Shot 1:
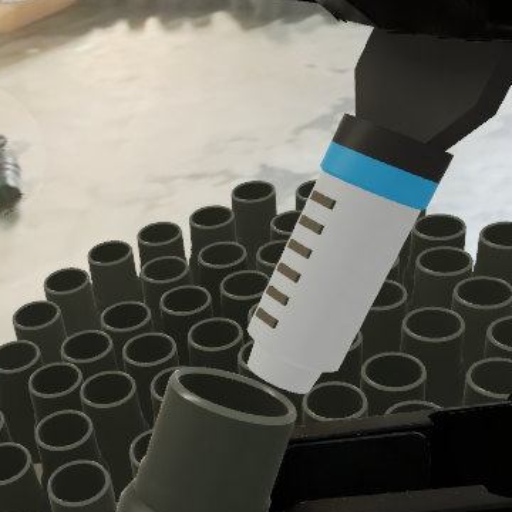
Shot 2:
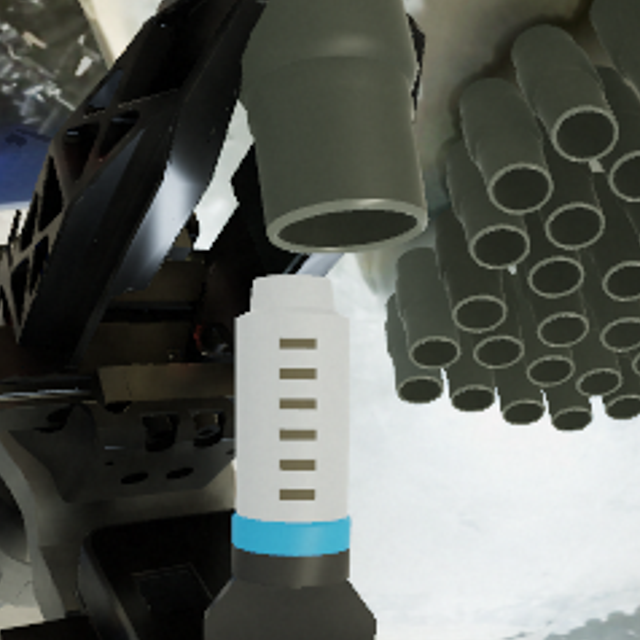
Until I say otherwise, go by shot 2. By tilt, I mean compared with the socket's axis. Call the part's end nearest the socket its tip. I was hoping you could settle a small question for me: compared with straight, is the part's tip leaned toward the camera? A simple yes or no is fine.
Yes
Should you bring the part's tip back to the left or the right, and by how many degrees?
The left, 6°
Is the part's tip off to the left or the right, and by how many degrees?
The right, 6°
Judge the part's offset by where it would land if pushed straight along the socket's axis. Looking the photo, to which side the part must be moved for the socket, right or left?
Right
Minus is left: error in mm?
-7.9 mm
